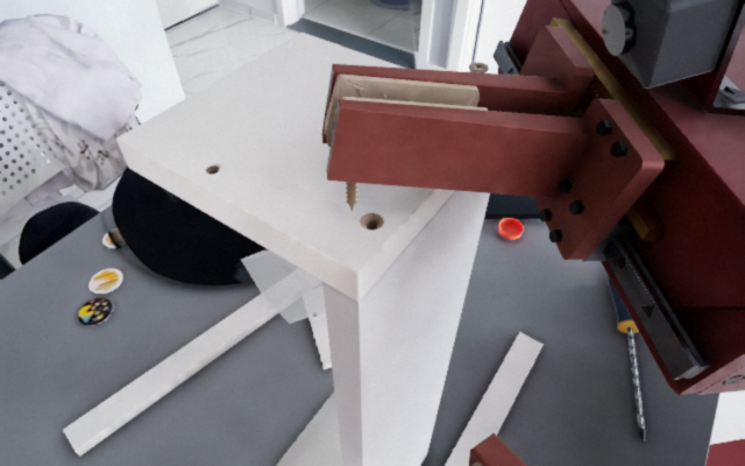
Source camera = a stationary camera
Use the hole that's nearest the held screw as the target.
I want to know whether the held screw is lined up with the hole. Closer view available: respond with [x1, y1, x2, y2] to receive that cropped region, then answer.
[300, 140, 420, 260]
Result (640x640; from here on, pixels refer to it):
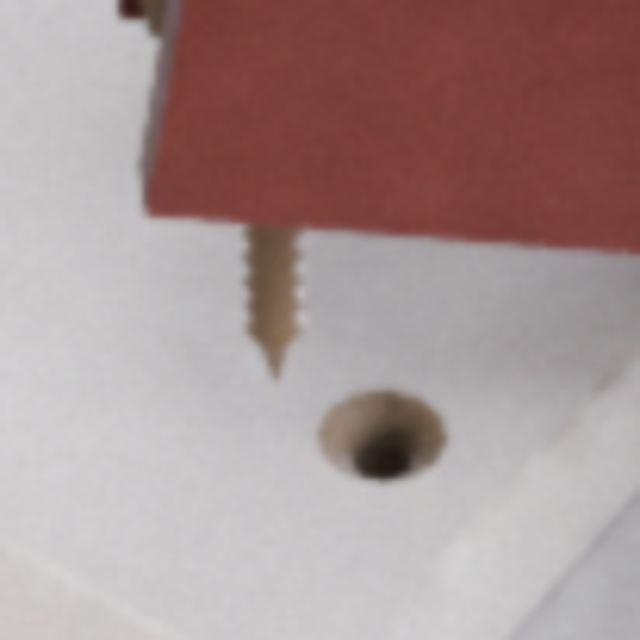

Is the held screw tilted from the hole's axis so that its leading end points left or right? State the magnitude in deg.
0°

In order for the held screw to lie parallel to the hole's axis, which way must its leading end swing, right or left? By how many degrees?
0°

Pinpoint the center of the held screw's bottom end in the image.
x=275, y=384

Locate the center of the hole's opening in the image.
x=382, y=435

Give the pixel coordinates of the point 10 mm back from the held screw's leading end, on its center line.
x=272, y=255

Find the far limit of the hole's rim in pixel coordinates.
x=380, y=396

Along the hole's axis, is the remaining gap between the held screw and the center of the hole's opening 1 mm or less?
no

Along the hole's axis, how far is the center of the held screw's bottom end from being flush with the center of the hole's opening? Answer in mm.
4.5 mm

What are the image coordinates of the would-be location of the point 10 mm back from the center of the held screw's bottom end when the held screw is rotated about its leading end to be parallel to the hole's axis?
x=271, y=255

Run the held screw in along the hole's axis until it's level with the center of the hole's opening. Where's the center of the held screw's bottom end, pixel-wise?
x=277, y=438
